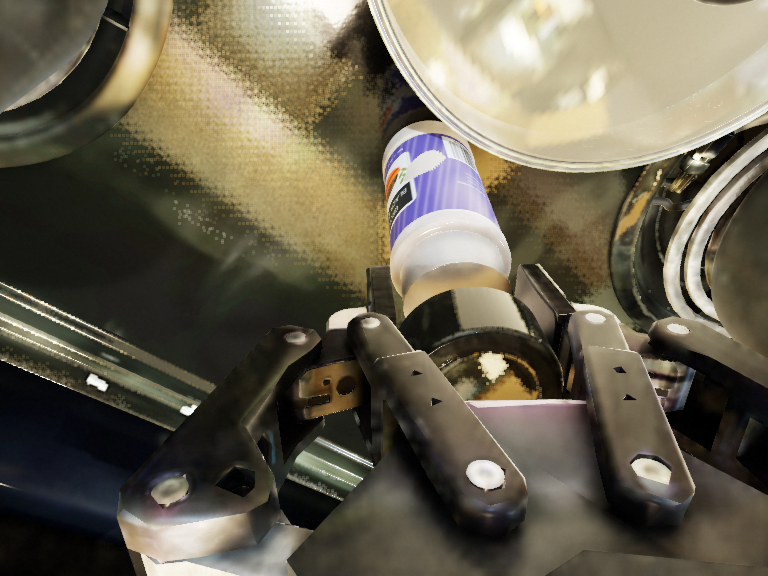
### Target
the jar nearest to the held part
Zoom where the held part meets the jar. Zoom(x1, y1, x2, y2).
zoom(310, 180, 600, 470)
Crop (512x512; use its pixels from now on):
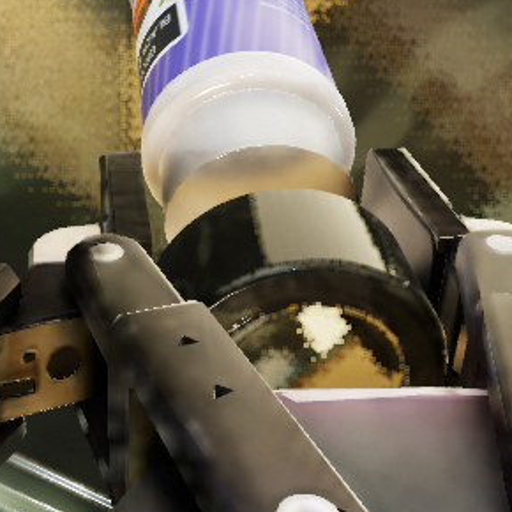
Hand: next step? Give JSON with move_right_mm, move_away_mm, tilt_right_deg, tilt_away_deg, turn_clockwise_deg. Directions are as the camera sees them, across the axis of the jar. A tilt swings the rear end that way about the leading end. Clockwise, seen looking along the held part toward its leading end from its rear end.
{"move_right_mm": 0.2, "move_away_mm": 6.5, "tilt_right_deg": -3, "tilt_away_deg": 11, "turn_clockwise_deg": 0}
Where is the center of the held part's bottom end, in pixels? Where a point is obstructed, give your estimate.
[276, 300]
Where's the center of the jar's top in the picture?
[261, 221]
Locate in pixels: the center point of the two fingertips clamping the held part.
[247, 194]
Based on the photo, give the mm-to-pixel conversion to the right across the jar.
5.2
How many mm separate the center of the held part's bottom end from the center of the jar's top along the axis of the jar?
25.6 mm
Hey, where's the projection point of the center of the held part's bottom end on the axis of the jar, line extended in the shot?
[282, 323]
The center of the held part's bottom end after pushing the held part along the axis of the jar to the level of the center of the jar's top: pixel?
[255, 198]
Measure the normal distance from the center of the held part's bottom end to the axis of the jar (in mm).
6.5 mm
